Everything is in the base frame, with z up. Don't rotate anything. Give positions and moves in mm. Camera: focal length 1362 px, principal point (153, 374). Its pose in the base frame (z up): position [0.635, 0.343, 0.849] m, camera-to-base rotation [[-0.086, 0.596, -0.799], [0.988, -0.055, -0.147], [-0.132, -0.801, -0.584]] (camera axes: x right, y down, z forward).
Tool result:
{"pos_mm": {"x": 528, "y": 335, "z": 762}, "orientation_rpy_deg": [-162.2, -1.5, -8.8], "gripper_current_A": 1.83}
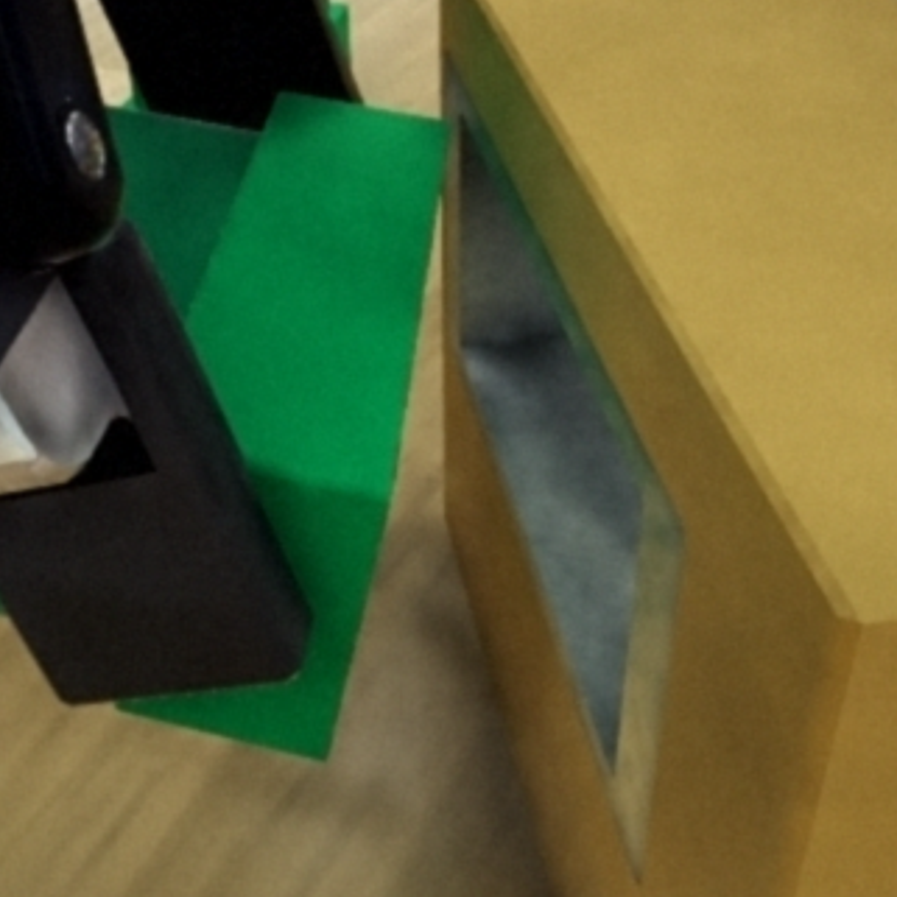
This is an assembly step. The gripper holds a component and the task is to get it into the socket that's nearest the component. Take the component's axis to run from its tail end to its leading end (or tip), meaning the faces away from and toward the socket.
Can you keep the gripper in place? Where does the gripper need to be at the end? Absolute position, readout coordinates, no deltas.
{"x": 528, "y": 335, "z": 762}
